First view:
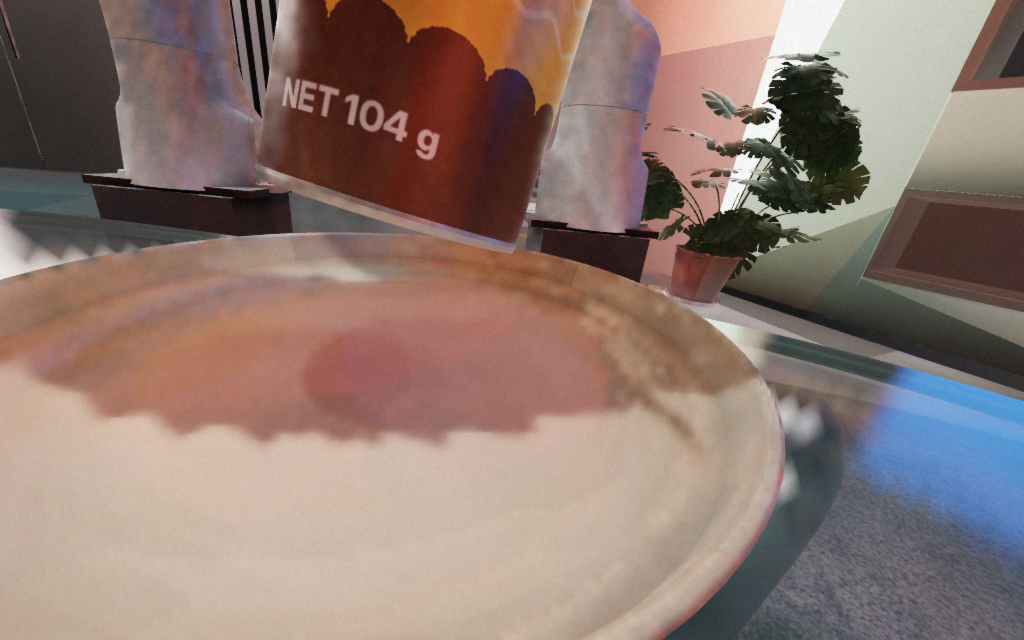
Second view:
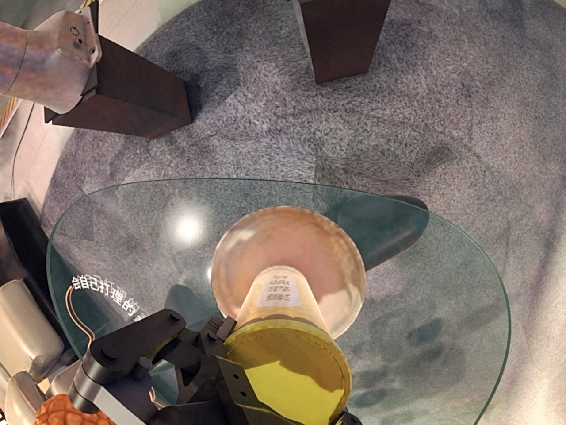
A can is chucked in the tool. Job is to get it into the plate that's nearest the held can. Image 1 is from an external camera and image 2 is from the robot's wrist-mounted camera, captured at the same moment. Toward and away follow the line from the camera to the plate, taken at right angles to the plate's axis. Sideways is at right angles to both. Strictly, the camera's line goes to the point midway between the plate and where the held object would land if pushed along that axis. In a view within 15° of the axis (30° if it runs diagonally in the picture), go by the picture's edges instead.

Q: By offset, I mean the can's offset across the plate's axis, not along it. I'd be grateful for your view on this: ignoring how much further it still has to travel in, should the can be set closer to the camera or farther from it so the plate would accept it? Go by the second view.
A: closer
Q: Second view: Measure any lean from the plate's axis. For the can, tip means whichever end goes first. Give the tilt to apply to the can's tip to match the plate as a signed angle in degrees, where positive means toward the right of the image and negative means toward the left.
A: +5°
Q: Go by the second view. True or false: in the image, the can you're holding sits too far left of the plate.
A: True
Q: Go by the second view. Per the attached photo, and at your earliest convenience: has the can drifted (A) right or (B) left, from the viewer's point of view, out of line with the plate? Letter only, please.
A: B
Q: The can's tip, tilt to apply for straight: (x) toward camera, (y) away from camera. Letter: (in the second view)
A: x
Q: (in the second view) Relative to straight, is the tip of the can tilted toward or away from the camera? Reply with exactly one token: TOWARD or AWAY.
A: AWAY
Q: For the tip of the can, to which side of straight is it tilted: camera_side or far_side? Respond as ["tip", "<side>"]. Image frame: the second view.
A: ["tip", "far_side"]
